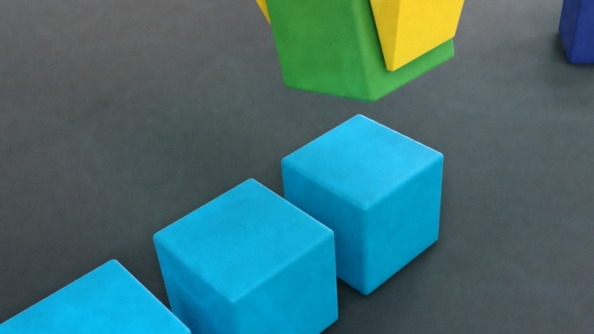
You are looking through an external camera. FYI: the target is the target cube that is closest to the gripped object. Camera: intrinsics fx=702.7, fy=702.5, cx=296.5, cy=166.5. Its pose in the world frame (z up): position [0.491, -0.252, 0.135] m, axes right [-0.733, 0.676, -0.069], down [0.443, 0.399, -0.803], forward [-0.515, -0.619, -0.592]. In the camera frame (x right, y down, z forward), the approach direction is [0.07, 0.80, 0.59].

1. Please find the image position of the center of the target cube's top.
(361, 156)
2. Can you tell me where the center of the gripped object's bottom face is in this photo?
(368, 73)
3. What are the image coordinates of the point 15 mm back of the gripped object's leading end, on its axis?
(358, 13)
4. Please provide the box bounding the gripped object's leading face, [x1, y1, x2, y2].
[283, 48, 456, 105]
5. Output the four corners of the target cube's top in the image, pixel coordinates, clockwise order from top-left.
(278, 158), (358, 111), (446, 153), (364, 210)
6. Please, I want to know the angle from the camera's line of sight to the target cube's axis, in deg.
54 deg
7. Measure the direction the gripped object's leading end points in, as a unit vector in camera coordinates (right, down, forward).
[0.21, 0.88, 0.42]
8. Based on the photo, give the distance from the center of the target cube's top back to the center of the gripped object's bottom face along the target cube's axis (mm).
21.1 mm
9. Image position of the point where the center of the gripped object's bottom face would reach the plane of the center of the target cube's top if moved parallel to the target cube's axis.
(369, 144)
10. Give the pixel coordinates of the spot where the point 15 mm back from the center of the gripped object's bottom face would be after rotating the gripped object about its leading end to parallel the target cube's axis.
(368, 16)
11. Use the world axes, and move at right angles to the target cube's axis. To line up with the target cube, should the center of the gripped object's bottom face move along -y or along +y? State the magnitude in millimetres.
+y, 1.9 mm
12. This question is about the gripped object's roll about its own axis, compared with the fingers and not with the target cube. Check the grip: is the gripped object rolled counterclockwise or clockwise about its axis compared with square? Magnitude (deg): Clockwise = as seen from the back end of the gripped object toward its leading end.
0 deg
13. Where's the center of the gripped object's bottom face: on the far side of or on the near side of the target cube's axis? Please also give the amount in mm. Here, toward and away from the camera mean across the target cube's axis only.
far side, 5.0 mm
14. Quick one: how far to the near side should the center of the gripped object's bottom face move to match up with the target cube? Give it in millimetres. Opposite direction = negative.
5.0
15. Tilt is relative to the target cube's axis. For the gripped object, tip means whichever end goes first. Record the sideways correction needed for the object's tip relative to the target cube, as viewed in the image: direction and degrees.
Left, 9°
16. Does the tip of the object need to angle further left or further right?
Further left
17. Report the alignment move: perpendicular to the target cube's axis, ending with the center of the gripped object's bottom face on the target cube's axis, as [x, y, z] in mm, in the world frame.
[5.1, 1.9, 0.0]
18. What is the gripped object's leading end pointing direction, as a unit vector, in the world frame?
[0.02, 0.23, -0.97]
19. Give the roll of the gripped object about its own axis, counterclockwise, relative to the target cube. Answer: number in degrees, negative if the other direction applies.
1
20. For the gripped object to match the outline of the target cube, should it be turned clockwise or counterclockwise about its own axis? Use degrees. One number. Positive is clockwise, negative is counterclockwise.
1
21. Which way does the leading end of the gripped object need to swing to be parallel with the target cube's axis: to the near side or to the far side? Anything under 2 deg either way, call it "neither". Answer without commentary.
far side
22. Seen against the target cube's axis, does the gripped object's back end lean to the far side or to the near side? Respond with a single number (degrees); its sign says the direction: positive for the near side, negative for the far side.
-10
